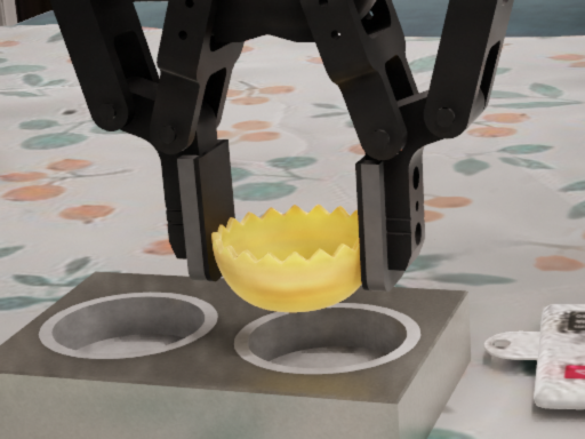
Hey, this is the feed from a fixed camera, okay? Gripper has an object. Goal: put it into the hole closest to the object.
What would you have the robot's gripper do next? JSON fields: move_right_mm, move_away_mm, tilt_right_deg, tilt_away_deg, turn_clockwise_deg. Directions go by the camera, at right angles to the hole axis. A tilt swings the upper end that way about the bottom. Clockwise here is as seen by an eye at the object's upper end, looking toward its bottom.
{"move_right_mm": 7.2, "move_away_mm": 6.8, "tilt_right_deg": 0, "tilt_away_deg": -1, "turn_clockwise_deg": 0}
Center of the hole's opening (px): (327, 336)
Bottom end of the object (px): (299, 298)
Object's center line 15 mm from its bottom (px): (296, 249)
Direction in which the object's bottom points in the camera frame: [0.07, 0.95, 0.29]
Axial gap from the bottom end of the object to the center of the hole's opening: 0.015 m
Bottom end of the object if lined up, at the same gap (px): (323, 289)
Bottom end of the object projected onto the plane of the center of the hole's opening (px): (302, 346)
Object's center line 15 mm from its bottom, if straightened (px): (295, 249)
